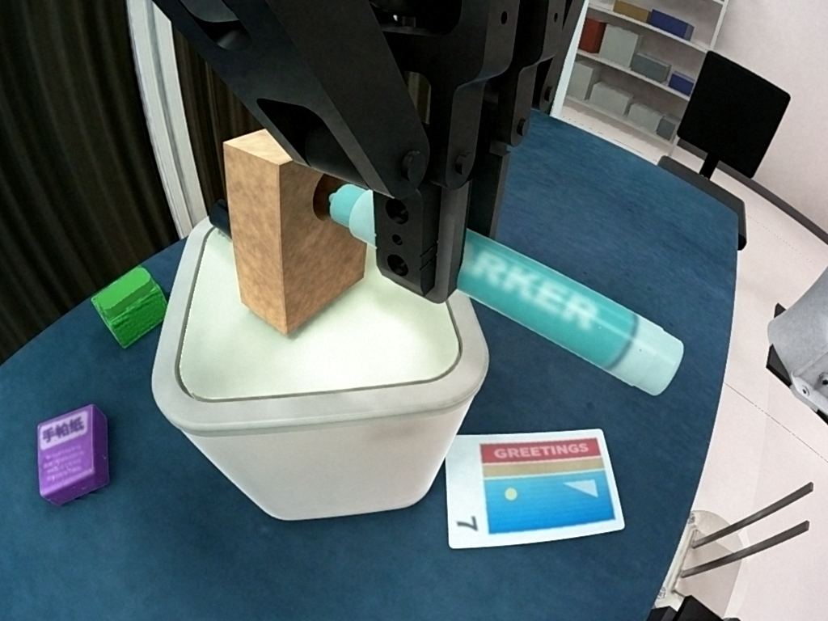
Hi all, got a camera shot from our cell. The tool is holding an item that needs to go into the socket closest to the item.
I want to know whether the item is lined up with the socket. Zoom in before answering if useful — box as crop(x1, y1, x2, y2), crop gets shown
crop(270, 140, 400, 270)
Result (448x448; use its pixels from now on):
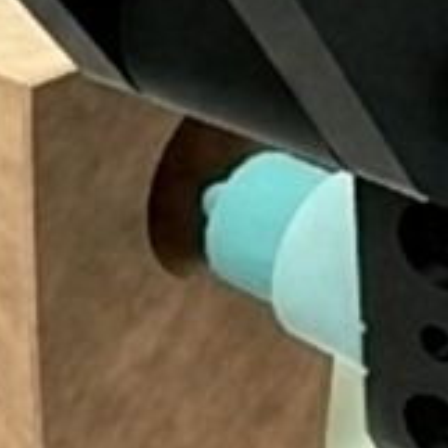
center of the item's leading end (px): (208, 196)
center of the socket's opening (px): (223, 179)
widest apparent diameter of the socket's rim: 216 px
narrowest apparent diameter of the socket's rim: 125 px
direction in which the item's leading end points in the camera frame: [-0.81, -0.46, 0.36]
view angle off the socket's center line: 54°
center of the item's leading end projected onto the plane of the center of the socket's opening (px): (199, 192)
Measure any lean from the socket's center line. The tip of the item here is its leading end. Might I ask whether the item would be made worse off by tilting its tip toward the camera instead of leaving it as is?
No
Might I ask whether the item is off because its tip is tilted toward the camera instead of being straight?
No
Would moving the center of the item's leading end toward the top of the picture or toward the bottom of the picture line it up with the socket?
up
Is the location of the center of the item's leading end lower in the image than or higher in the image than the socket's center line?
lower
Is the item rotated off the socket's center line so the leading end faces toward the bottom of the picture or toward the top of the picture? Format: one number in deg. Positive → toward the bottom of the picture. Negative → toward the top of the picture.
0
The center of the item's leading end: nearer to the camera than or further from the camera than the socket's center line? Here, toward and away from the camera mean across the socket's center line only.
nearer
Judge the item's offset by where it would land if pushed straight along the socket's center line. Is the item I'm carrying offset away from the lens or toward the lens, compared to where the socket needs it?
It's offset toward the lens.
